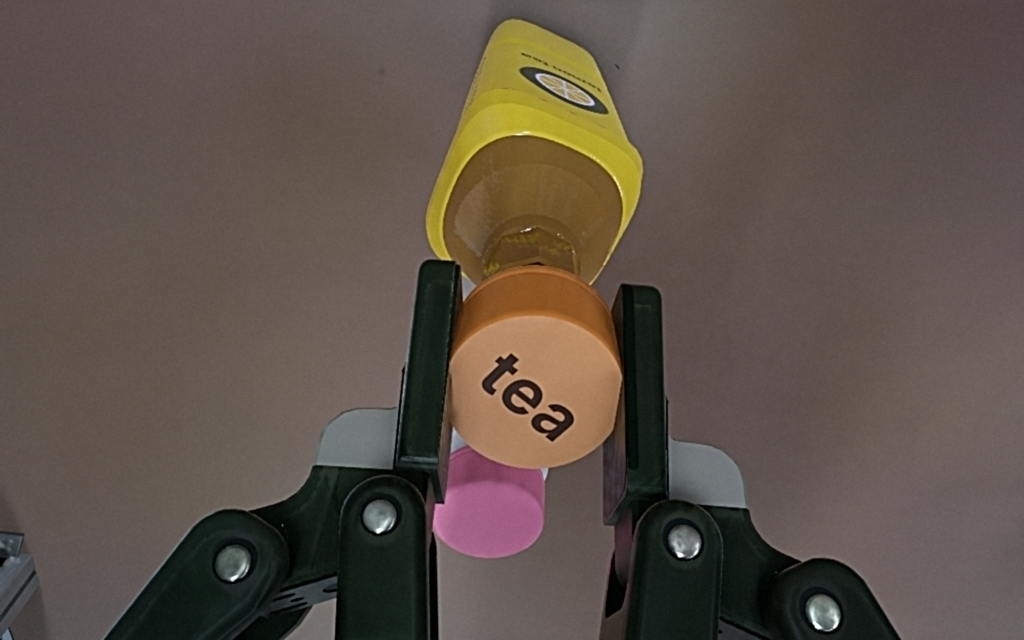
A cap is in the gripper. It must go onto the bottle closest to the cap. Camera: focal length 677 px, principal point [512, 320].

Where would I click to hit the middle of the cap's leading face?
[533, 337]
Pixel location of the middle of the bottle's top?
[532, 302]
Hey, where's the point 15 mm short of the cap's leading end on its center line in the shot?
[533, 378]
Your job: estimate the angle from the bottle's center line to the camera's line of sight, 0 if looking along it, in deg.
31
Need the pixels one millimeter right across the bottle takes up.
4.0
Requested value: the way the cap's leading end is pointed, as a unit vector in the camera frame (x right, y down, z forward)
[0.04, -0.45, 0.89]
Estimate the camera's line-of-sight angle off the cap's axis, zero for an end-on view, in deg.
28
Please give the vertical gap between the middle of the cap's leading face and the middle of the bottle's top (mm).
35.2
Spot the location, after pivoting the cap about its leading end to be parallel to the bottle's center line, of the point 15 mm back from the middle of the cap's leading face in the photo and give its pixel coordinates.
[534, 385]
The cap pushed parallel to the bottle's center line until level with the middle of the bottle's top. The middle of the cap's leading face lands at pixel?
[533, 255]
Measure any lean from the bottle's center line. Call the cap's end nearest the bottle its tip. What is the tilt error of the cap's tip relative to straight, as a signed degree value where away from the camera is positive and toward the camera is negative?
+5°
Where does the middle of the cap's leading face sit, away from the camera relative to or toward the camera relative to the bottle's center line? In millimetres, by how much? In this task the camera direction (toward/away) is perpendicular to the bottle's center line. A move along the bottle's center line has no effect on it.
13.0 mm toward
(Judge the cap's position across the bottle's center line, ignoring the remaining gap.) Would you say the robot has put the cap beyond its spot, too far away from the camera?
No
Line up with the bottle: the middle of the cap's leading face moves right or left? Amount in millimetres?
0.3 mm left
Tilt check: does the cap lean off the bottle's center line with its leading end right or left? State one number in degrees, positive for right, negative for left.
1
